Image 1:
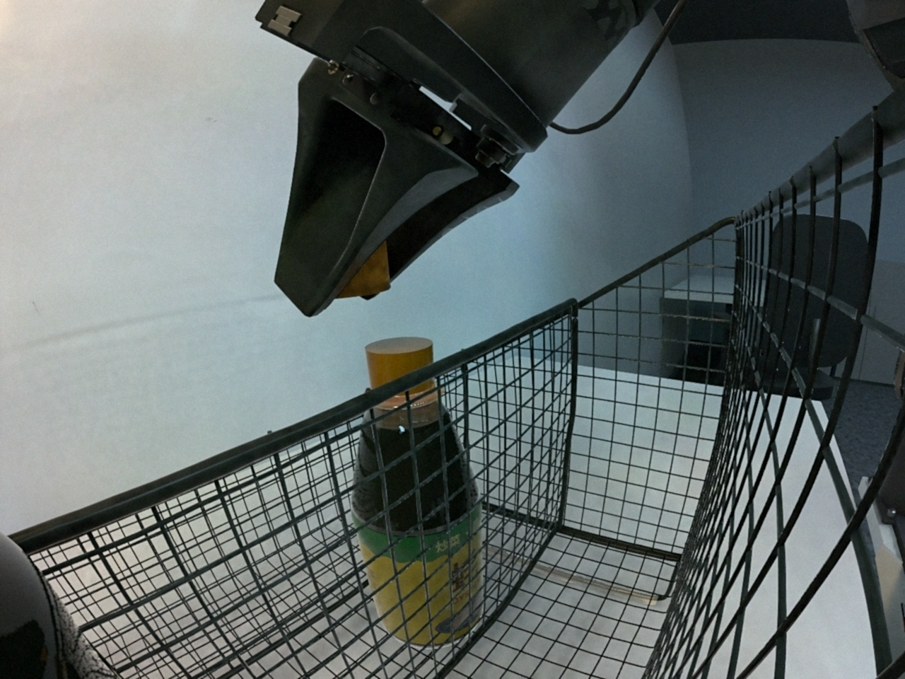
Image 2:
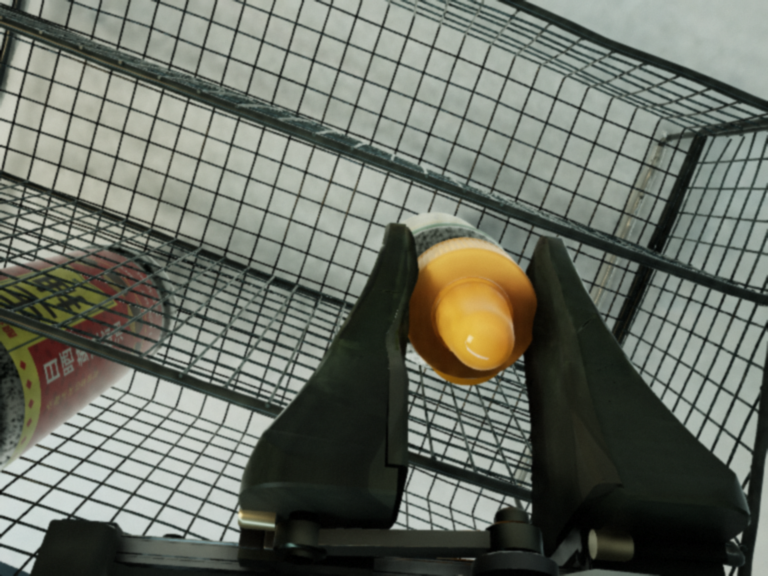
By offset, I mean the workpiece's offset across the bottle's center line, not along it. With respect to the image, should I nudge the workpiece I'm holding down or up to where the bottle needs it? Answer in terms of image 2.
down
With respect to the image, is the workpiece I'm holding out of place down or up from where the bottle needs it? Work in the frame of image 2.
up
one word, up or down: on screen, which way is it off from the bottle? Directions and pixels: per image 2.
up
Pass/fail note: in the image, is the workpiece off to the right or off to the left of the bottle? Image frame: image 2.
Off to the left
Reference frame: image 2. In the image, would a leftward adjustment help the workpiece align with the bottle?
No
